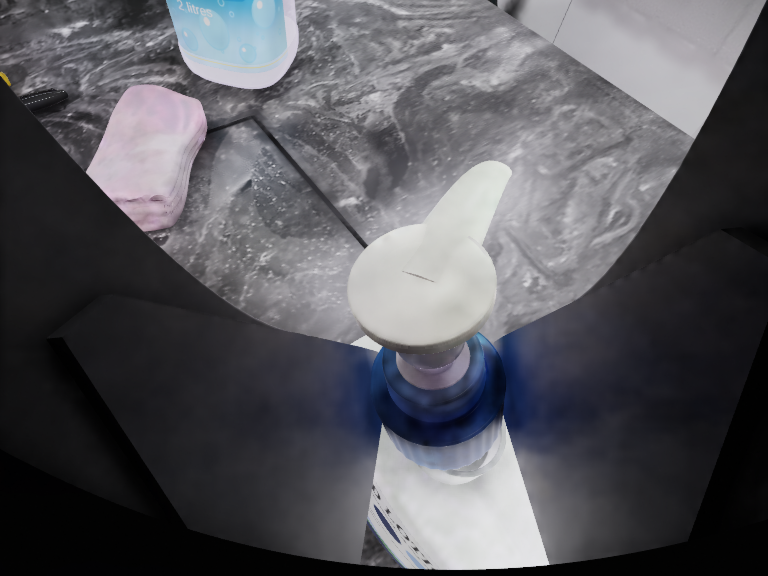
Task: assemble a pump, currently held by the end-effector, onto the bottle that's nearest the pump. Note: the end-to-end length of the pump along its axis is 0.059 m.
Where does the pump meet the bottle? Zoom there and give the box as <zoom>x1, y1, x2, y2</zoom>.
<zoom>310, 156, 730, 576</zoom>
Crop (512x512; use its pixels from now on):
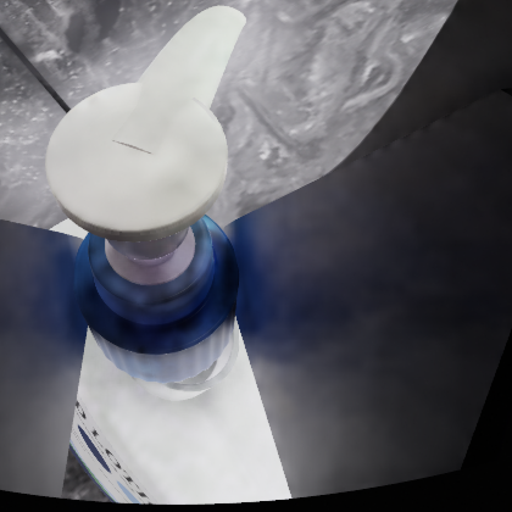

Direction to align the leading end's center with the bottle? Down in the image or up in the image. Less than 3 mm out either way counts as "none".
none

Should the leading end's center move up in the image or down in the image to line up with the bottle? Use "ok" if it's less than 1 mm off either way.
down

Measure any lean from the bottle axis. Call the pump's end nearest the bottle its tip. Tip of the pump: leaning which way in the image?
Right

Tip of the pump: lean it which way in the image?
Left

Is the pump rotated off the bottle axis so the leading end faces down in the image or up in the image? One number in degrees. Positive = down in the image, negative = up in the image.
+4

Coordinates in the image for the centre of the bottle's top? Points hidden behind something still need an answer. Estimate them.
(183, 329)

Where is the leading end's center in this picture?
(161, 309)

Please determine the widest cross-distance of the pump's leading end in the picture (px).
145 px

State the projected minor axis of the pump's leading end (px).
139 px

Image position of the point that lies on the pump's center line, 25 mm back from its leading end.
(152, 258)

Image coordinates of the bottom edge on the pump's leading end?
(166, 385)

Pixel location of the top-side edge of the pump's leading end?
(156, 244)

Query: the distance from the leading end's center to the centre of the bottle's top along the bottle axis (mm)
10 mm

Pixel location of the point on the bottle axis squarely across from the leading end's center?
(195, 316)

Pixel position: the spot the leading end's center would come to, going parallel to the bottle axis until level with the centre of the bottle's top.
(151, 322)

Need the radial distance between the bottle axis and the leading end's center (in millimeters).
7 mm
